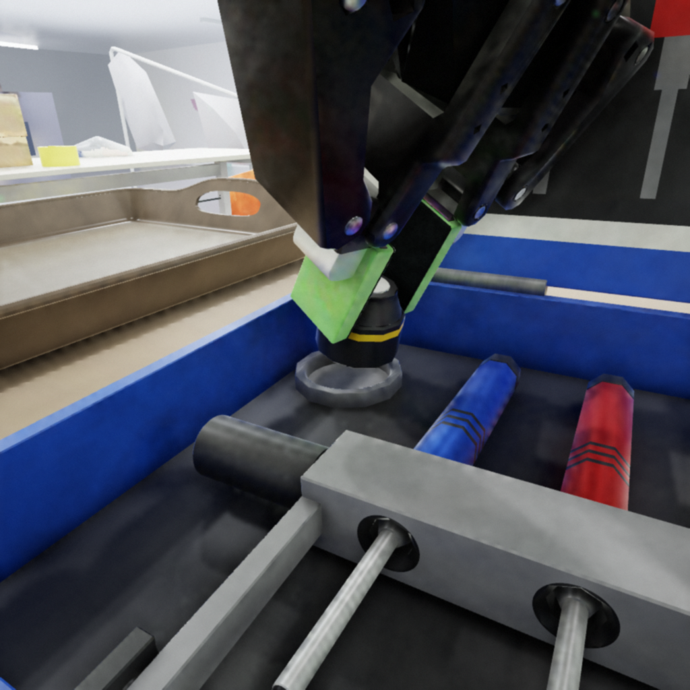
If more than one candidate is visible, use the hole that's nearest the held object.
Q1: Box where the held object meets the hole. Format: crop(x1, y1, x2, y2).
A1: crop(290, 270, 480, 460)
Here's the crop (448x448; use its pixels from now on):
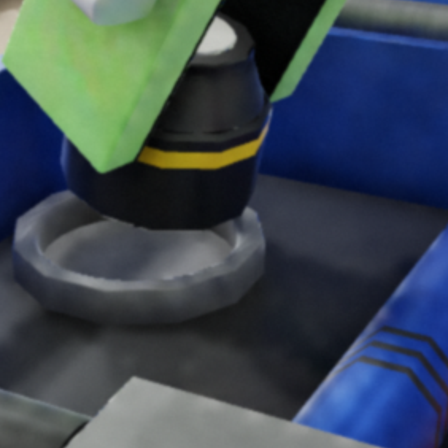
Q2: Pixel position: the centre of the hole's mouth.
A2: (137, 229)
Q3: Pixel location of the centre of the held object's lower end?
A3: (156, 180)
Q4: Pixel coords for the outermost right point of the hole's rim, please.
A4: (241, 227)
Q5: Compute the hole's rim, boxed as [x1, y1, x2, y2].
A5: [35, 186, 240, 278]
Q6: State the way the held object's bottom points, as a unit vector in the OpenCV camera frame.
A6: [-0.13, 0.84, 0.53]
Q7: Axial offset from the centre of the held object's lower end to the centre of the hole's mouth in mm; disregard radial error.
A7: 9.6 mm
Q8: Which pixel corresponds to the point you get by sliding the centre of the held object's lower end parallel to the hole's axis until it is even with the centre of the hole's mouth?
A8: (157, 237)
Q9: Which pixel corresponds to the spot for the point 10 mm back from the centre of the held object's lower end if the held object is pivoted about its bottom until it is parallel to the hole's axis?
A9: (155, 117)
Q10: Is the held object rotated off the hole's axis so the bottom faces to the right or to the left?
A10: Left
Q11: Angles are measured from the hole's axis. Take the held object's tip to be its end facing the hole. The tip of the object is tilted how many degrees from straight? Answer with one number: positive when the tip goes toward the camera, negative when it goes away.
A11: -8°
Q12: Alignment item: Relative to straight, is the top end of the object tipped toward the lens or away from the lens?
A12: The top end is tipped 8° toward the lens.
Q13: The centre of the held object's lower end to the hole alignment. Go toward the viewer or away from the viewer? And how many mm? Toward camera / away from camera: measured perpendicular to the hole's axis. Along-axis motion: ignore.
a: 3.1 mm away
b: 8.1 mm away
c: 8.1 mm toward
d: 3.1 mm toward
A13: a
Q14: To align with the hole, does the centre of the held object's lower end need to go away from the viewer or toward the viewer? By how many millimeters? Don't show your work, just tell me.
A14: Away, 3.1 mm
